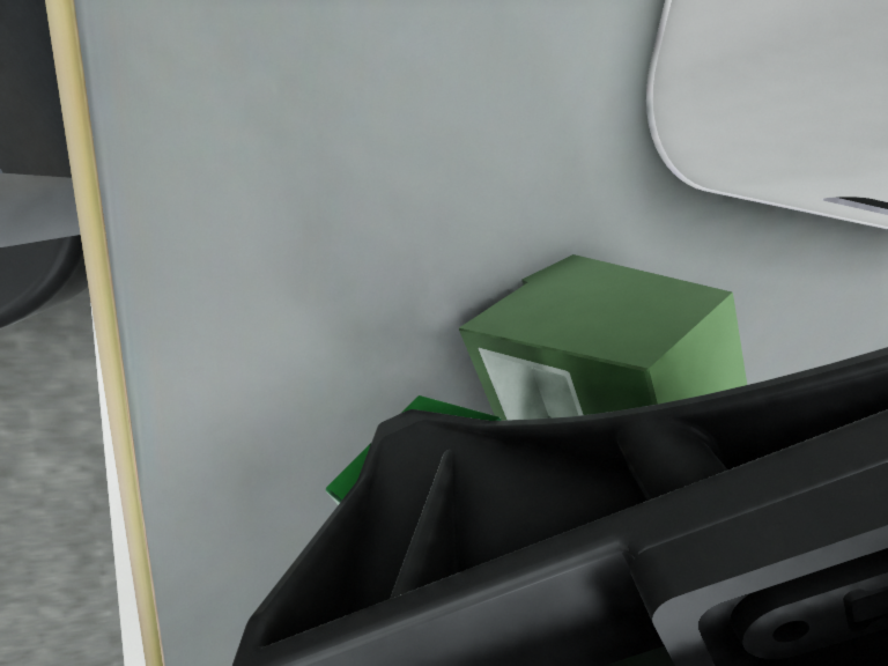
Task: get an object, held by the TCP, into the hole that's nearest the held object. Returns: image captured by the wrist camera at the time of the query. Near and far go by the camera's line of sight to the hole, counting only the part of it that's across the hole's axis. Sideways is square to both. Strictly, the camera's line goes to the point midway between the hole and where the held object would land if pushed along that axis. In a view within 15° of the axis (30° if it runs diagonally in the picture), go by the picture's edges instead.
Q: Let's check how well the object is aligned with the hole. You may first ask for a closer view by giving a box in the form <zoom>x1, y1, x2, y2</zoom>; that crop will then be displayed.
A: <zoom>400, 270, 700, 570</zoom>
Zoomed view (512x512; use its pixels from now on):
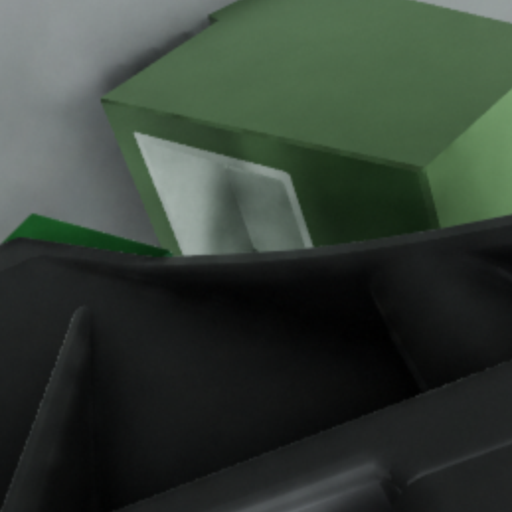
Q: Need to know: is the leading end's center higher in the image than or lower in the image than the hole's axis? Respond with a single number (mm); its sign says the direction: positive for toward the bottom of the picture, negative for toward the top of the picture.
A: -1.8
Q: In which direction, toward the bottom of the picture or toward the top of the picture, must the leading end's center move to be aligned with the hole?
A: Down
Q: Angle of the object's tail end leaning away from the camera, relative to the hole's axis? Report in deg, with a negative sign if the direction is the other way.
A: -0.7
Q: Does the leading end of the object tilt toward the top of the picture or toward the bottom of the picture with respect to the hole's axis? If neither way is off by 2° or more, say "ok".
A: Up
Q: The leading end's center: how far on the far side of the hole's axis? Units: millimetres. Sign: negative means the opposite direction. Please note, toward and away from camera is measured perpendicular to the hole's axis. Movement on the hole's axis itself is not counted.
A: -3.0
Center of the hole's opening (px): (236, 245)
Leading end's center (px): (145, 308)
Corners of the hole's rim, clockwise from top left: (141, 141), (283, 180), (343, 363), (203, 293)
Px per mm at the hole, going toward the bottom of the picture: 5.4
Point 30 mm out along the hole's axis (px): (120, 343)
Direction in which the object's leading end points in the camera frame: [0.65, -0.61, 0.45]
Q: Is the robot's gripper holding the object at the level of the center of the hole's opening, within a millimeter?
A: No
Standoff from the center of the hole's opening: 23.3 mm
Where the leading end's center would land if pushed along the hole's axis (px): (236, 233)
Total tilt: 9.6°
